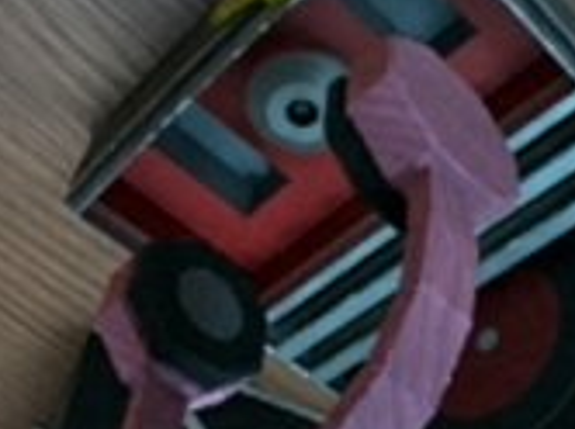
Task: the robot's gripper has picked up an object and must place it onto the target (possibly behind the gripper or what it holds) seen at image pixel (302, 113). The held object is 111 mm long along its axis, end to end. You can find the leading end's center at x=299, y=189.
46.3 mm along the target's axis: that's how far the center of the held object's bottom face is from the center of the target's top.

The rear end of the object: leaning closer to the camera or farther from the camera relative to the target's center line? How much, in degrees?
0°
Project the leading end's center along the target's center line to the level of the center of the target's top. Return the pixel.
x=310, y=102
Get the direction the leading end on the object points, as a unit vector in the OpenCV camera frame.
[0.08, -0.73, 0.68]
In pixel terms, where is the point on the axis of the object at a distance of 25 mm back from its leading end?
x=290, y=249
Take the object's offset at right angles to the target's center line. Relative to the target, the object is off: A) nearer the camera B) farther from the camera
A
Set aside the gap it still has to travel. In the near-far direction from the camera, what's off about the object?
It's too near the camera.
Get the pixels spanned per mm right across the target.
3.2
